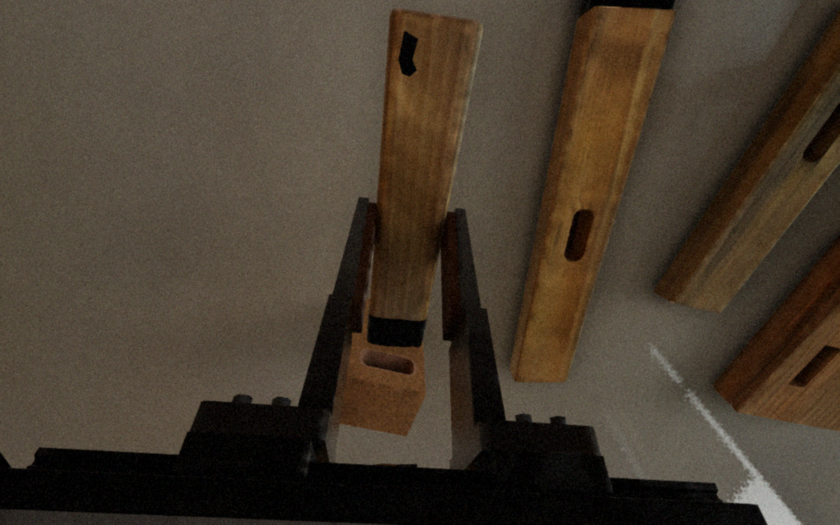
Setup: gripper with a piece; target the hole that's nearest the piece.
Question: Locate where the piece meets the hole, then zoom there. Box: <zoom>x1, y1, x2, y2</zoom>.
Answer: <zoom>280, 150, 580, 450</zoom>
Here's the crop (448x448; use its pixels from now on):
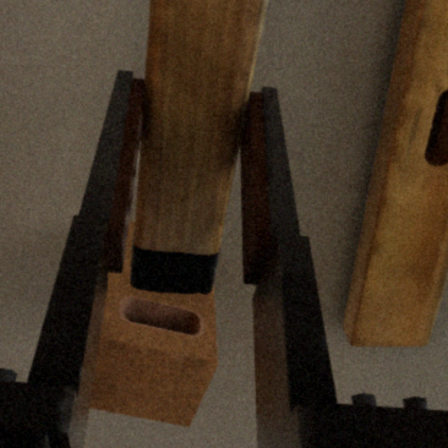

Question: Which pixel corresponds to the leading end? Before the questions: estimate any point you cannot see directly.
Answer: (171, 282)

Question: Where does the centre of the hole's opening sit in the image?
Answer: (162, 316)

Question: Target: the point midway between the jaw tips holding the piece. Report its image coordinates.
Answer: (194, 105)

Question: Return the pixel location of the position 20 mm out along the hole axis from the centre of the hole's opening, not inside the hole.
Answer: (178, 272)

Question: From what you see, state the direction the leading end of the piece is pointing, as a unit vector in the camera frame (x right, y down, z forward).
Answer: [-0.13, 0.80, 0.59]

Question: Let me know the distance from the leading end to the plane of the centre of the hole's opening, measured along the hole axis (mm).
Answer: 20.3 mm

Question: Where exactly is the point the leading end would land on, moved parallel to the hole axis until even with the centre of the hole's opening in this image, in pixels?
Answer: (154, 327)

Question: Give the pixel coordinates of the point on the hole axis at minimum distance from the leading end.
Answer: (179, 271)

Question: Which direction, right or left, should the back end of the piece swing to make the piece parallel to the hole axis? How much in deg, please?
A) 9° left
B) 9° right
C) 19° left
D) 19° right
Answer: B

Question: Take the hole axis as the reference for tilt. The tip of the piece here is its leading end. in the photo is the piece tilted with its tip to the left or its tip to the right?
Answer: right

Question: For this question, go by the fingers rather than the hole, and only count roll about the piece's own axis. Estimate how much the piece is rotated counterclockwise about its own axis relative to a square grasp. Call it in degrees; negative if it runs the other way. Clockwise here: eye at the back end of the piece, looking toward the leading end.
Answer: 0

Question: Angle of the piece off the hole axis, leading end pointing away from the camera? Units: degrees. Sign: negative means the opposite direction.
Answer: +10

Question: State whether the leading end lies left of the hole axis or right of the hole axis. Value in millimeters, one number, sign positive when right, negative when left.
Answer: -1.1

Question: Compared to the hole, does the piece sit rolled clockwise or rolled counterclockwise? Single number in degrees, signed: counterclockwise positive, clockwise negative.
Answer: +1

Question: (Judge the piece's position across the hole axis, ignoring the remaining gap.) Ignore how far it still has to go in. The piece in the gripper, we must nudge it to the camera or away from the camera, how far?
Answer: Away from the camera, 6.5 mm.

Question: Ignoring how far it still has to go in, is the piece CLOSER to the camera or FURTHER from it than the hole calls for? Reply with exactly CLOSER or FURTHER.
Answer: CLOSER
